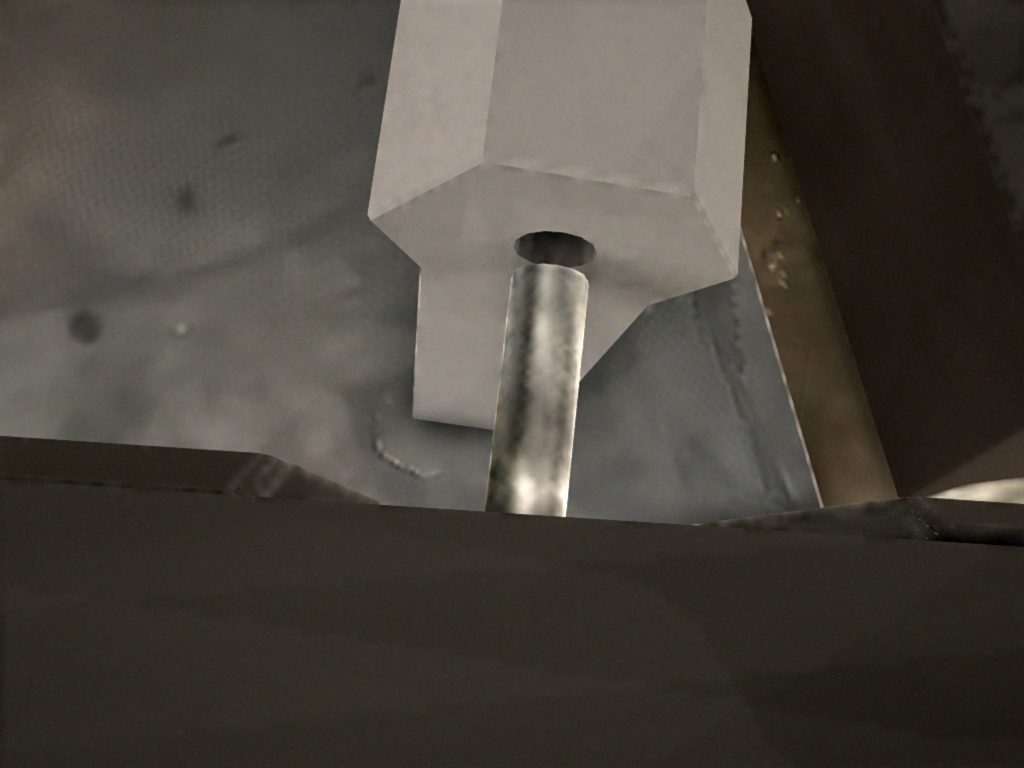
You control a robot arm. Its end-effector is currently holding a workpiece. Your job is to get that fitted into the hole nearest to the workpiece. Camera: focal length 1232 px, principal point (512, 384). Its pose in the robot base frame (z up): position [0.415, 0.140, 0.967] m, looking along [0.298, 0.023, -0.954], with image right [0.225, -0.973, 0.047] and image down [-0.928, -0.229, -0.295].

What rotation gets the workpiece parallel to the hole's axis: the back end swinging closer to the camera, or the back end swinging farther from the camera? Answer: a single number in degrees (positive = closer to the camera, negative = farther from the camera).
3

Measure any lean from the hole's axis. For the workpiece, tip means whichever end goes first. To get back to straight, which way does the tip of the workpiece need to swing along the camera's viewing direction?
Away from the camera

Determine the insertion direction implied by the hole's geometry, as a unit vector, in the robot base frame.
[0.99, 0.12, 0.00]

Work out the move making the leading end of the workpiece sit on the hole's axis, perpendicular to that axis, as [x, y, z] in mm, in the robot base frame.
[0.0, -0.2, 0.8]

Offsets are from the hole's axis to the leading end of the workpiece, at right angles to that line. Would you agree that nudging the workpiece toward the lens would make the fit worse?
No

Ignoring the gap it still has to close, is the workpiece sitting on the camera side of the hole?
No

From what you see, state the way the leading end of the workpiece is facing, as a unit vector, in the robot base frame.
[0.99, 0.12, 0.05]

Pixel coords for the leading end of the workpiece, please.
(550, 275)

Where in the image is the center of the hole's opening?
(555, 249)

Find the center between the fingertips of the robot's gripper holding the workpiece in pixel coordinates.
(510, 599)

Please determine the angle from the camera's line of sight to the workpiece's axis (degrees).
70°

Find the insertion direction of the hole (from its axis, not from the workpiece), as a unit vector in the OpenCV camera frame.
[0.11, -0.95, 0.30]

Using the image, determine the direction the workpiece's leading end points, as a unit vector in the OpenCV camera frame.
[0.11, -0.96, 0.25]

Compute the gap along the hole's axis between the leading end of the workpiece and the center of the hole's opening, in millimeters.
2.5 mm

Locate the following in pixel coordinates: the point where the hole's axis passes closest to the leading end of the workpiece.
(552, 272)
